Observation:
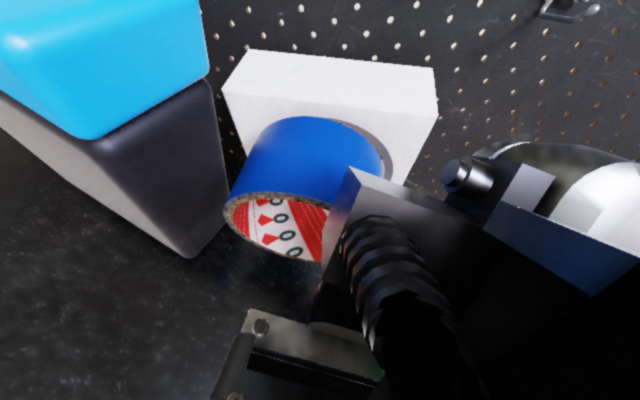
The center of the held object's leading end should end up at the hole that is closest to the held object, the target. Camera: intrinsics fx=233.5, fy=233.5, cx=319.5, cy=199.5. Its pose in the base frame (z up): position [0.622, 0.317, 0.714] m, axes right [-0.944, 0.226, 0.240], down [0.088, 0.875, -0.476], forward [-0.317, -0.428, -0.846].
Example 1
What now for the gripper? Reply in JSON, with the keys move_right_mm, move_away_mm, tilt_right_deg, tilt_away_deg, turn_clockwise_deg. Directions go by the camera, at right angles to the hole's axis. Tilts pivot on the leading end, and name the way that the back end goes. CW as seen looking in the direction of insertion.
{"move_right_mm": 7.1, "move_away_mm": 19.1, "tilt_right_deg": 0, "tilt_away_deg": 1, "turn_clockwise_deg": 0}
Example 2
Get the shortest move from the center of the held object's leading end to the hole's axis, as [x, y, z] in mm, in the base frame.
[-8.3, 3.8, -18.3]
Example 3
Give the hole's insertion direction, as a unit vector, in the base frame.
[-0.42, -0.91, 0.00]
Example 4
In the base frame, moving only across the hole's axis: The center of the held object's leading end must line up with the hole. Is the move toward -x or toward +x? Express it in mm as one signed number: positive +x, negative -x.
-8.3
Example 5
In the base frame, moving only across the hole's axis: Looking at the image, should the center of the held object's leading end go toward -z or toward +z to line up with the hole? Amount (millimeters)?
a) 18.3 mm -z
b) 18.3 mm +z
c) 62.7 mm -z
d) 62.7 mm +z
a
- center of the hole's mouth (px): (327, 170)
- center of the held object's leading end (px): (316, 170)
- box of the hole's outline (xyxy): [272, 125, 384, 200]
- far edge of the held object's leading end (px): (310, 202)
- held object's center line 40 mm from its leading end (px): (302, 224)
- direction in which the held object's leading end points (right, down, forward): [0.19, -0.83, 0.53]
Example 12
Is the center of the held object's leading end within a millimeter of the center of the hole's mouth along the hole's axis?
no
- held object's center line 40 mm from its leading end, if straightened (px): (303, 224)
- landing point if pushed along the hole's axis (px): (321, 150)
